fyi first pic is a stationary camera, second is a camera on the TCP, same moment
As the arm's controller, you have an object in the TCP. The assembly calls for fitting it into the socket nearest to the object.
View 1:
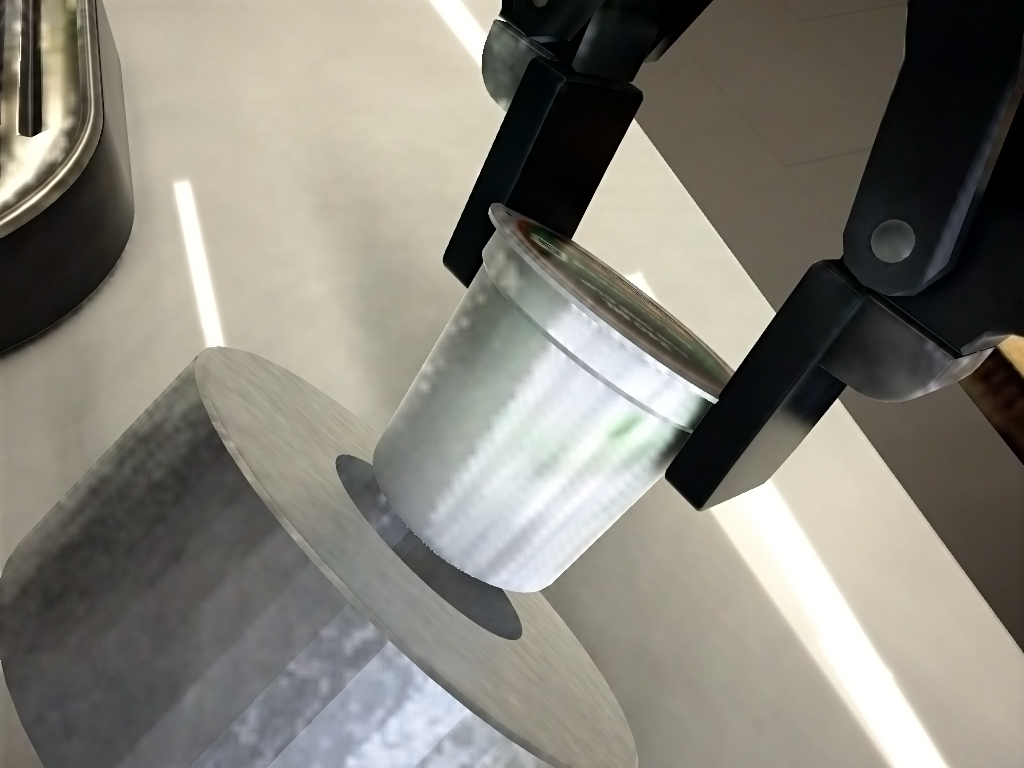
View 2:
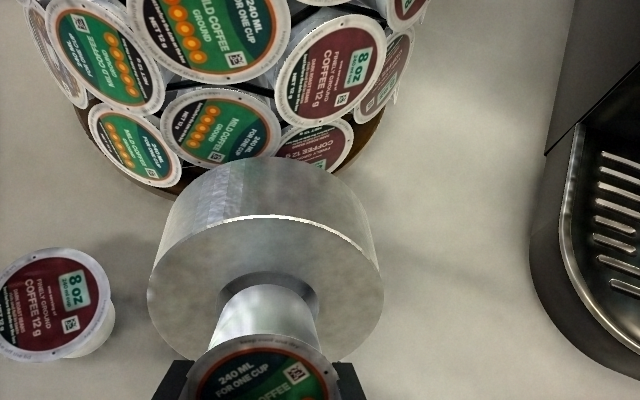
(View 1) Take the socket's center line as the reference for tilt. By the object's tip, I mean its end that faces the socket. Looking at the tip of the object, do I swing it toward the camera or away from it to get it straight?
Toward

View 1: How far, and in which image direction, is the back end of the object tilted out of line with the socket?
6° to the left
